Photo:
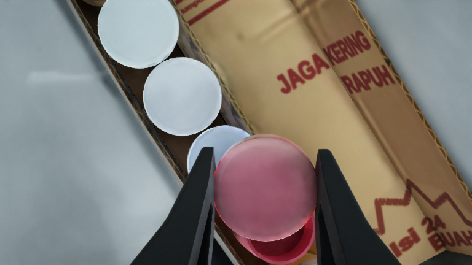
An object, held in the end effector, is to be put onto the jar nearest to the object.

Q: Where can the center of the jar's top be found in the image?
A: (281, 228)
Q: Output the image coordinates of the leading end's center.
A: (264, 184)
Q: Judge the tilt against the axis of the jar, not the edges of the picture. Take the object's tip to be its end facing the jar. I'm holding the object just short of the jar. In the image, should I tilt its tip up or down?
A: Down
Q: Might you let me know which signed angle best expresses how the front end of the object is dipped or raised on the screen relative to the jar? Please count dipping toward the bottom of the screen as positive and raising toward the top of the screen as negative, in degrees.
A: -7°
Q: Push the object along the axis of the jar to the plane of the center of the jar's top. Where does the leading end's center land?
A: (248, 180)
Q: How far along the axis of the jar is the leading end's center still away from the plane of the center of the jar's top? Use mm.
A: 23.4 mm
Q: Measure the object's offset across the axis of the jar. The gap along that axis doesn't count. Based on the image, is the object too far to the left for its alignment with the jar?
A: Yes
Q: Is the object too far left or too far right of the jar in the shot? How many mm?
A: Left, 11.3 mm
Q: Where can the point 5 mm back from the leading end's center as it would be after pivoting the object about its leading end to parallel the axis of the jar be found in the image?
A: (269, 185)
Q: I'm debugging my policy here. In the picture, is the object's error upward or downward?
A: Upward
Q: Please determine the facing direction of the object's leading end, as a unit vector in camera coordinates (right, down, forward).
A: [0.05, -0.09, 0.99]
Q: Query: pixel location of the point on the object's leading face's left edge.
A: (214, 182)
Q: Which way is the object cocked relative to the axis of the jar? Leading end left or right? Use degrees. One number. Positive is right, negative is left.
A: +13
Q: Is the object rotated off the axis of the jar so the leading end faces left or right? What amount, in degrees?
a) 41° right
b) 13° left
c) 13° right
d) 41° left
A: c
